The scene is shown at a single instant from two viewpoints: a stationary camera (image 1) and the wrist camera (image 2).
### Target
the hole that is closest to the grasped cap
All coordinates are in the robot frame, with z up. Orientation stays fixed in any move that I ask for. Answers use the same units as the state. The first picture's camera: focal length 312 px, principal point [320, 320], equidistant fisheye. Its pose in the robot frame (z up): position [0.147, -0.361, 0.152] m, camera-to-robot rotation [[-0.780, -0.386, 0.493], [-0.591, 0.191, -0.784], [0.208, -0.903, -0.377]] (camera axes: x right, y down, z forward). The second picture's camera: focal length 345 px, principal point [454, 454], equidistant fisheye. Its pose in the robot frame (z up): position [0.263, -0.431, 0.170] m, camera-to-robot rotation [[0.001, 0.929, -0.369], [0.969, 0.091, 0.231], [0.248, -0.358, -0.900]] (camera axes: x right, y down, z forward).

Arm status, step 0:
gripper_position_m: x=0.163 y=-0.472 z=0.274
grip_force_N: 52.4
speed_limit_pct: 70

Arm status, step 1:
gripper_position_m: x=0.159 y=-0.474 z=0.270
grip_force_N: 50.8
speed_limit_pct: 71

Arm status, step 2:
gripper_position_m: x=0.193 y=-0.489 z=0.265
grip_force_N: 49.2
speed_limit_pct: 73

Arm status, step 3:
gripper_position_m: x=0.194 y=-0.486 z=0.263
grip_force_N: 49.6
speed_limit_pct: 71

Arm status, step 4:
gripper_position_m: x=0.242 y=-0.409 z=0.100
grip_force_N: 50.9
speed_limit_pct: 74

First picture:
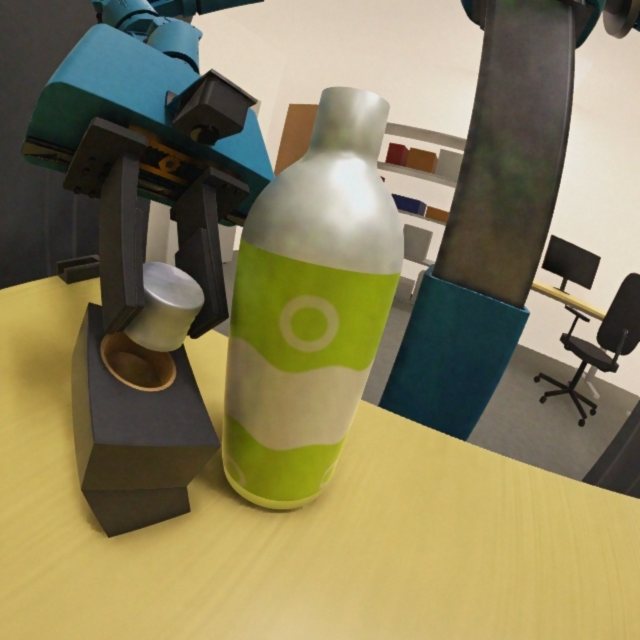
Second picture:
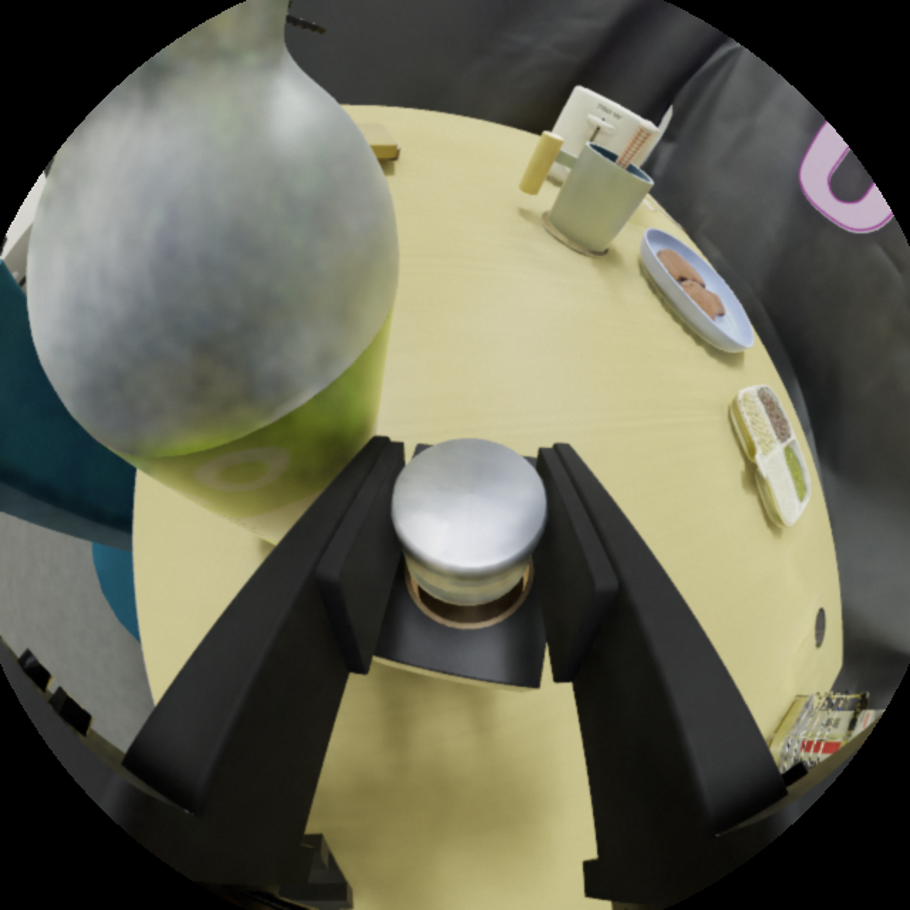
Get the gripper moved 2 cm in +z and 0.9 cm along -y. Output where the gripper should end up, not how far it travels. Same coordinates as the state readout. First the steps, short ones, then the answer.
Now at x=0.242 y=-0.409 z=0.100
Move by x=0.000 y=-0.009 z=0.020
x: 0.242 + 0.000 = 0.242
y: -0.409 - 0.009 = -0.418
z: 0.100 + 0.020 = 0.120
Answer: x=0.242 y=-0.418 z=0.120

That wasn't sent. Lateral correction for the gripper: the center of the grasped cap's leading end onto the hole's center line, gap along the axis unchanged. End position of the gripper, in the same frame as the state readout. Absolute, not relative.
x=0.240 y=-0.409 z=0.099

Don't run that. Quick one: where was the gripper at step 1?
x=0.159 y=-0.474 z=0.270
